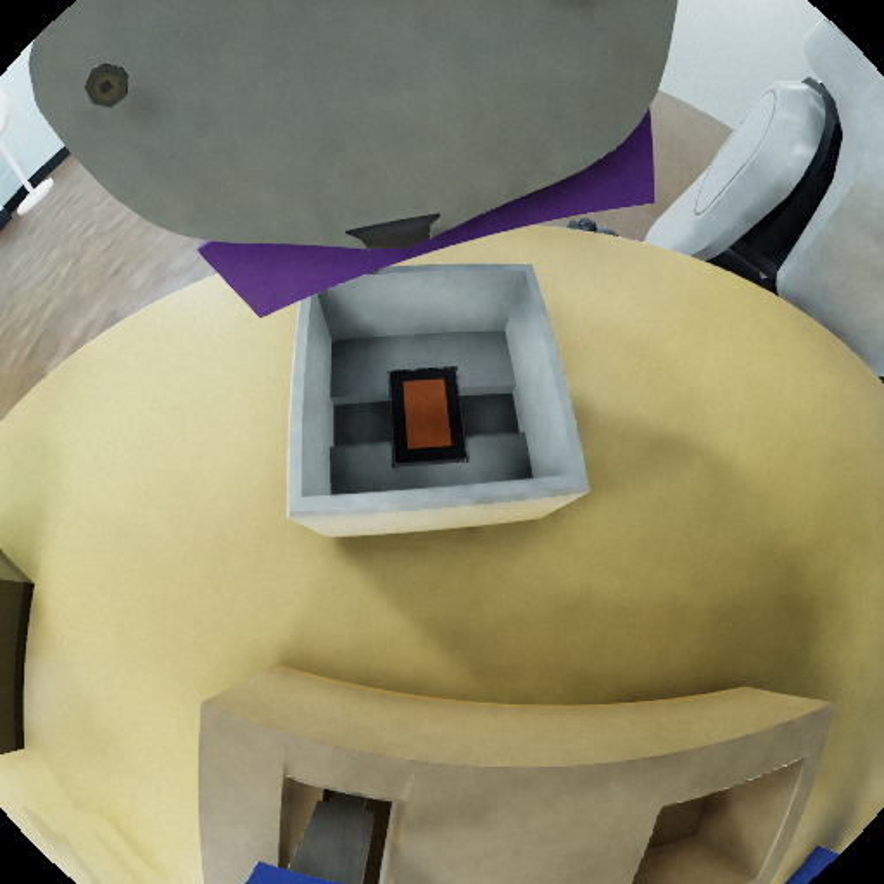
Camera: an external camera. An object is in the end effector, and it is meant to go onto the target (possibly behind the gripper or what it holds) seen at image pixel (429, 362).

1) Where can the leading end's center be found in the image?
(433, 170)

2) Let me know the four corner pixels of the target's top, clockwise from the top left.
(300, 272), (534, 261), (593, 488), (284, 515)

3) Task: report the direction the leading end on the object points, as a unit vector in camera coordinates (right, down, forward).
[0.33, 0.45, 0.83]

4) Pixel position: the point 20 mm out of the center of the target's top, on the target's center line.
(432, 298)

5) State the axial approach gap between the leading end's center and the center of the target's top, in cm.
2.3 cm

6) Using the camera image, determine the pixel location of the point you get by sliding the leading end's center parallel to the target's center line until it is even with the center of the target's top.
(429, 245)

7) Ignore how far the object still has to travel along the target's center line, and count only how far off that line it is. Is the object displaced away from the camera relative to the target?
Yes

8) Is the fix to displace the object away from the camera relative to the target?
No

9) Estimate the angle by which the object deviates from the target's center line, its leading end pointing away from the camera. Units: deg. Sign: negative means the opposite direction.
-9

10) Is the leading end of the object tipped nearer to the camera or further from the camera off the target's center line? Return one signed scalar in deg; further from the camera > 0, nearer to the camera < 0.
-9

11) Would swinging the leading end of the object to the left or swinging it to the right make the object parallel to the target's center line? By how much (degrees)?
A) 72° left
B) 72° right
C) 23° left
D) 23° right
C

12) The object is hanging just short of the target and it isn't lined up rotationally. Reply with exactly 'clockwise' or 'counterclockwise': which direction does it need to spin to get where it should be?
counterclockwise
